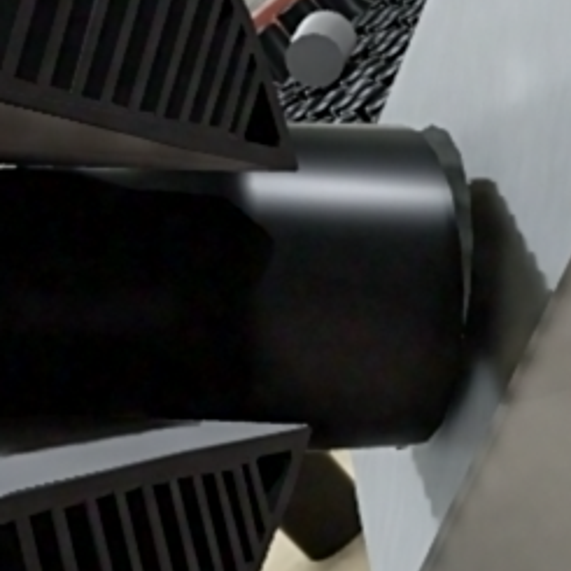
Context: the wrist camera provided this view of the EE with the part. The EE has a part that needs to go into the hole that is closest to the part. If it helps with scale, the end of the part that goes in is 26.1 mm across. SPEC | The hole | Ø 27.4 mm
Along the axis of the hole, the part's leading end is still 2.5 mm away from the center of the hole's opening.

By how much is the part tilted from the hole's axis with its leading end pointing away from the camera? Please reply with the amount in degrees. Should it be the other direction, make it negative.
1
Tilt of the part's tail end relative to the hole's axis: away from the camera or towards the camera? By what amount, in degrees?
Towards, 1°
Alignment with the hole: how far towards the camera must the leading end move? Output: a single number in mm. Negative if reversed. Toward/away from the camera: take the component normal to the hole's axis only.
-6
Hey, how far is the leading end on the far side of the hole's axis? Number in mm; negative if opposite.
-6
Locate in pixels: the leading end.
(406, 286)
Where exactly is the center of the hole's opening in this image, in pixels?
(414, 287)
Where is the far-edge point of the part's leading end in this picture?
(355, 281)
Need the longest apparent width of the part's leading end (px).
320 px
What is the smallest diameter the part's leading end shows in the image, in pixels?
108 px
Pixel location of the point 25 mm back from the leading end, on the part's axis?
(78, 293)
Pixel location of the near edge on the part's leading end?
(464, 291)
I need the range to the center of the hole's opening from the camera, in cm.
21.4 cm
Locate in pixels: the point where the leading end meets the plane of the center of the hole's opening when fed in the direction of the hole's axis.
(436, 289)
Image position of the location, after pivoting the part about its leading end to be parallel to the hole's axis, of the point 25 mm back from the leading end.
(78, 251)
